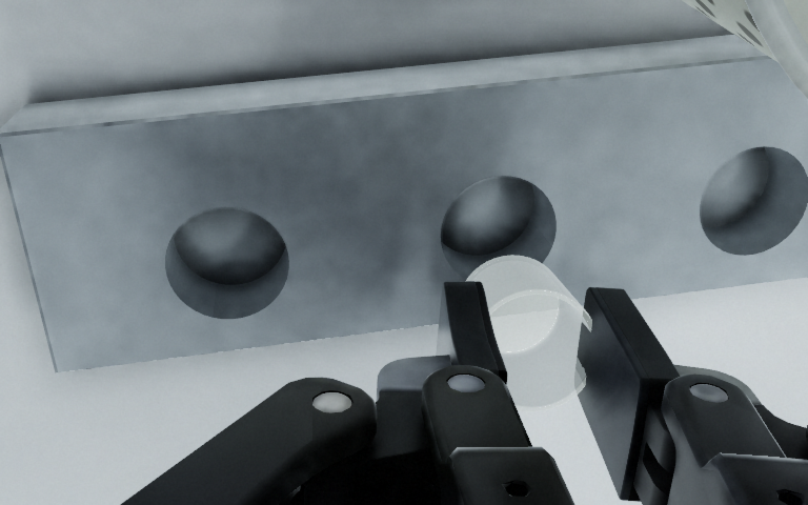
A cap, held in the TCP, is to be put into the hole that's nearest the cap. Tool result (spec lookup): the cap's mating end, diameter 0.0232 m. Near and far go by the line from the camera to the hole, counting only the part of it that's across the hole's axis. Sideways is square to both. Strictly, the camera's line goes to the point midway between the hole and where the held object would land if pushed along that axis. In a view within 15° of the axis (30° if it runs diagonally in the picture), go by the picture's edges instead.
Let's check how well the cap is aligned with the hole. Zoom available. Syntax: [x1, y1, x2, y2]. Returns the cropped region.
[310, 125, 690, 505]
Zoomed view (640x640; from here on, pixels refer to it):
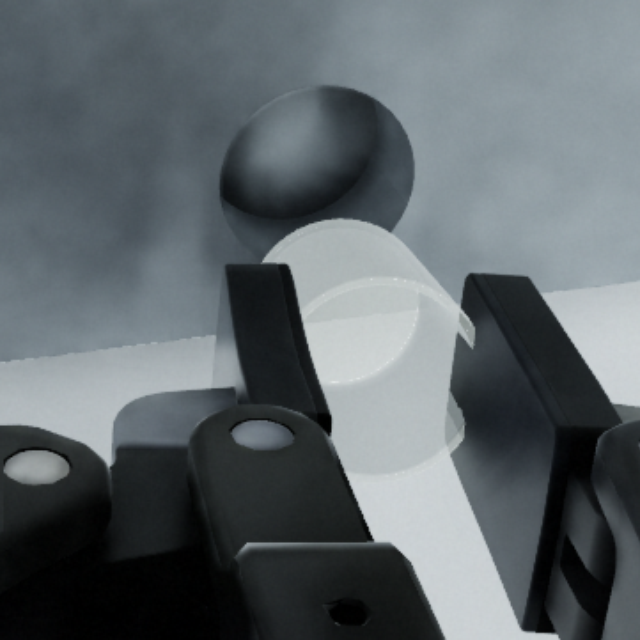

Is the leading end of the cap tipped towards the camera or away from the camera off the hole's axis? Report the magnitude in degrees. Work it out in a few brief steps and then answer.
If it were straight, the cap would be seen about 30° from end-on
It's seen about 19° from end-on
Its rear end leans 30 - 19 = 11° towards the camera, so its leading end points away from the camera
Answer: away, 11°

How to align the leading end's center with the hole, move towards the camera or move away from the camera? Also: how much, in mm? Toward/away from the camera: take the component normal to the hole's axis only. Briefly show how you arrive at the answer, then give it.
Leading end at (336, 304), hole at (317, 180)
Gap along the axis ≈ 4.4 mm
Pushed straight in, it lands at (328, 289)
Its miss has a component of 98.8 px away from the camera
Scale that way ≈ 7.07 px/mm
Offset = 98.8 / 7.07 = 14.0 mm
Answer: towards, 14.0 mm
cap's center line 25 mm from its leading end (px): (371, 370)
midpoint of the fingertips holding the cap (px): (365, 344)
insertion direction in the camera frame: [-0.14, -0.38, 0.92]
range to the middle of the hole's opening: 19.2 cm
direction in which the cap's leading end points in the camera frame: [-0.04, -0.24, 0.97]
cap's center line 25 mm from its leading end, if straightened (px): (392, 402)
